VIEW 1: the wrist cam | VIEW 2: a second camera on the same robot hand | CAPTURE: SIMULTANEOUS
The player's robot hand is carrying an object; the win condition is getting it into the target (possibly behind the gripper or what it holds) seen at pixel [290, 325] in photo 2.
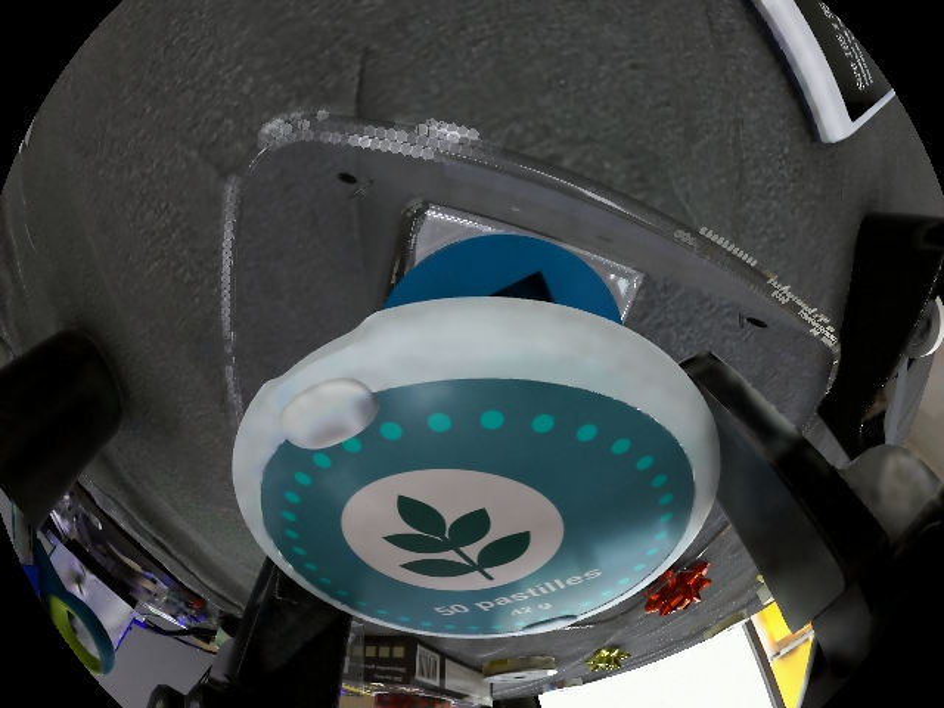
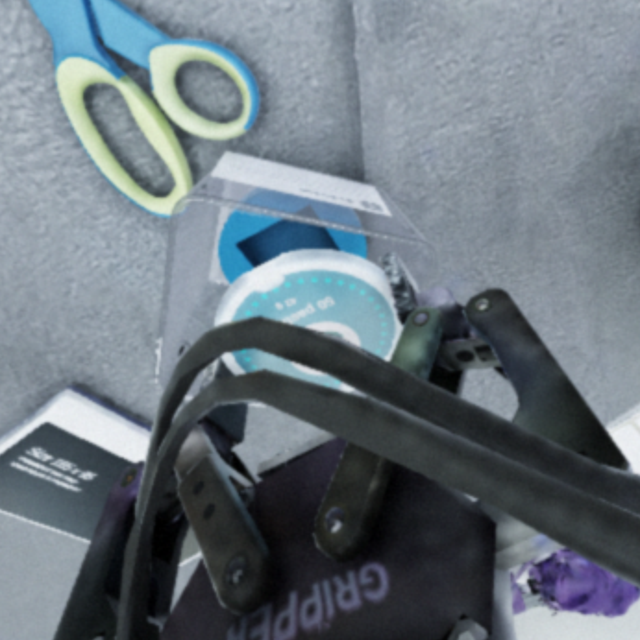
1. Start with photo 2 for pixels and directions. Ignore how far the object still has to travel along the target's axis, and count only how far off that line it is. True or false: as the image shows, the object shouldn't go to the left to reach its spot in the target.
False
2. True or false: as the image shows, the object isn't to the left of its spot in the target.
True
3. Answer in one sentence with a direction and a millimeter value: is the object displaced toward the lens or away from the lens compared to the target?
It is displaced 1 mm away from the lens.
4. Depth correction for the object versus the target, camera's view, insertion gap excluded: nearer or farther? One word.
nearer
